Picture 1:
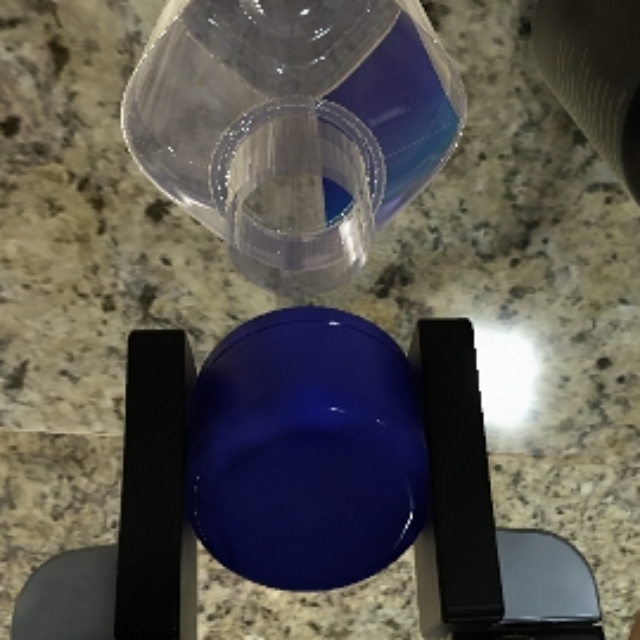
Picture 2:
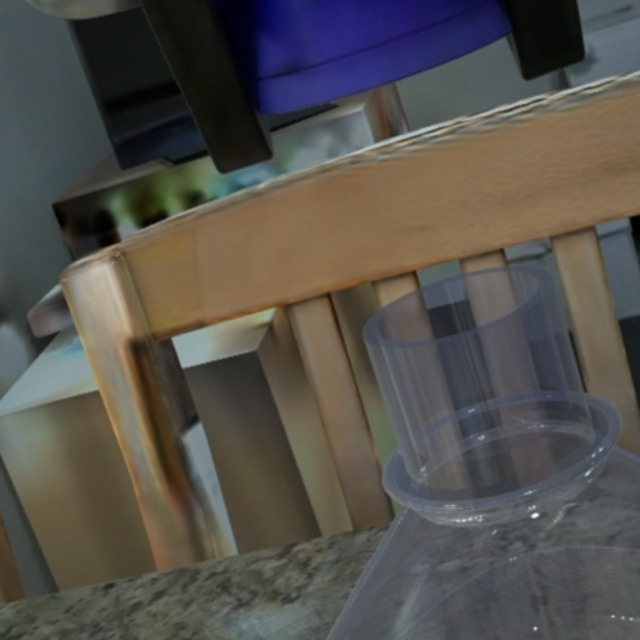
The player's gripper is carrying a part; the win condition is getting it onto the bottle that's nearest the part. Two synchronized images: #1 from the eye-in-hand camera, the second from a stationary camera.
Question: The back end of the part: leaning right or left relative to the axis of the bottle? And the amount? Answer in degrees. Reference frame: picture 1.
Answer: 0°
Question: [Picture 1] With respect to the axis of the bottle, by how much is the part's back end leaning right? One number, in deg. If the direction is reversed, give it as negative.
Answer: 0
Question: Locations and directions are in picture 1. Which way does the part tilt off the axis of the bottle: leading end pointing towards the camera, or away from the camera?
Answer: Away
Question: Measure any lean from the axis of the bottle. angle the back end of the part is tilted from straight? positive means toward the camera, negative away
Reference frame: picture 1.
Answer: +2°
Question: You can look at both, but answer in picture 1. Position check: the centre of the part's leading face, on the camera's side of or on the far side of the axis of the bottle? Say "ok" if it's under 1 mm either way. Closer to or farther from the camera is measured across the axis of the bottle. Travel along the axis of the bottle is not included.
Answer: Far side
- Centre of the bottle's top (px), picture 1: (299, 232)
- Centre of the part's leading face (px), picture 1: (306, 401)
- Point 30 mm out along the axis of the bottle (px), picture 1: (303, 333)
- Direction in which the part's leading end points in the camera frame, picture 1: [-0.07, -0.43, 0.90]
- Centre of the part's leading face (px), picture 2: (385, 68)
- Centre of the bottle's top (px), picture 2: (456, 305)
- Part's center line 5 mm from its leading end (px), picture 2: (372, 26)
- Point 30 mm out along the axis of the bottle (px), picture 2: (389, 82)
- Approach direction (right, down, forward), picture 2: [0.33, 0.89, 0.32]
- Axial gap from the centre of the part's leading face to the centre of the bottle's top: 33 mm
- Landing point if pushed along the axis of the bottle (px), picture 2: (463, 328)
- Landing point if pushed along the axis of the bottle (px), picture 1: (301, 281)
